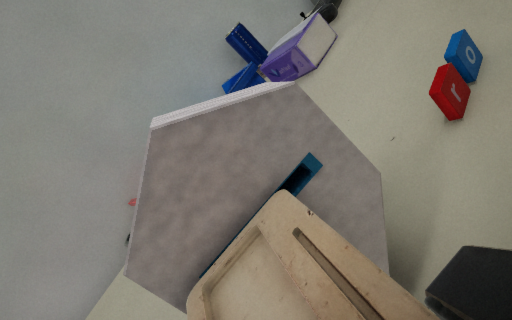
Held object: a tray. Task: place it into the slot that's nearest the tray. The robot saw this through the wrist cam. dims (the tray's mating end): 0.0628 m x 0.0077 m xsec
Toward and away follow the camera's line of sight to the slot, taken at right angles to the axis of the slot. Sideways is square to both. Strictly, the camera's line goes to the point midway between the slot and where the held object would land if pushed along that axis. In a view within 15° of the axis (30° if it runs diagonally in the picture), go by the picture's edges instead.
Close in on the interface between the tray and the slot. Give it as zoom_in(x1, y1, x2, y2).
zoom_in(130, 70, 380, 320)
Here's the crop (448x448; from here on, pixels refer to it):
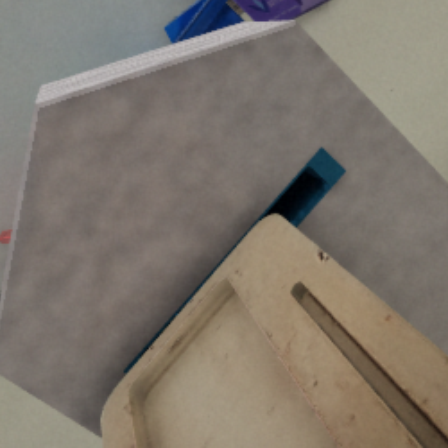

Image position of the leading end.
x=196, y=314

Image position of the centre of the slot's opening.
x=236, y=269

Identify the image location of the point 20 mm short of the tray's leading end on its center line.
x=215, y=355

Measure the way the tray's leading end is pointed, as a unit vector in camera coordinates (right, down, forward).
[-0.24, -0.19, 0.95]

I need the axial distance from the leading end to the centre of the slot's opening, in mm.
4.9 mm

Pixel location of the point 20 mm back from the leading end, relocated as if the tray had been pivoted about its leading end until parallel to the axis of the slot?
x=216, y=356

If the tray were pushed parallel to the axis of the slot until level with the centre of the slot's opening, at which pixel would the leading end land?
x=192, y=305

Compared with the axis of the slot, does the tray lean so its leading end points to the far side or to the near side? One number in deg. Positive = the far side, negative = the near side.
1

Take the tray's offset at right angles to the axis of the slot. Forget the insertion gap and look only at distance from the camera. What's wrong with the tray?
Too far from the camera.
